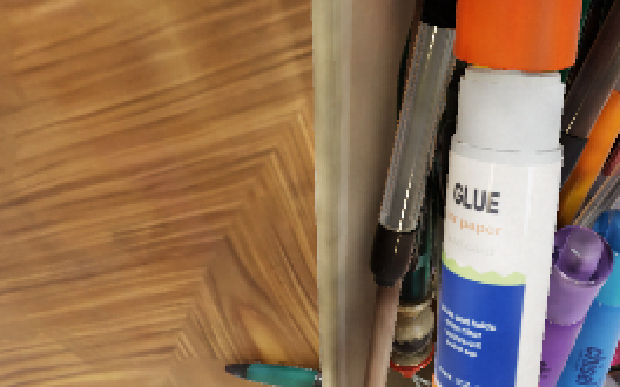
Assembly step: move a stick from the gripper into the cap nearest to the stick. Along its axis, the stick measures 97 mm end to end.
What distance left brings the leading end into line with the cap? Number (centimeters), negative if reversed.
0.0

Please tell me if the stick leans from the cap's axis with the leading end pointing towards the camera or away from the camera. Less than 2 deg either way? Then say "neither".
Away

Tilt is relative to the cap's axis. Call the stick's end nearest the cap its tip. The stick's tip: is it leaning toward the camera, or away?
away

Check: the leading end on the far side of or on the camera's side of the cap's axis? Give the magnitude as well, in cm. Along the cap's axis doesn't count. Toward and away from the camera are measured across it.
Unclear from this view: probably between 0.8 cm to the camera's side and 0.6 cm to the far side. A closer look or another angle would help.
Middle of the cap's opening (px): (513, 58)
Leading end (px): (513, 67)
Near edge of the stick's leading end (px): (513, 70)
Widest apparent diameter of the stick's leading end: 96 px
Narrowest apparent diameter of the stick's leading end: 5 px
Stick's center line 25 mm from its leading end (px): (505, 173)
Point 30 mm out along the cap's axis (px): (504, 181)
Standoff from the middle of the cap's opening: 0.2 cm
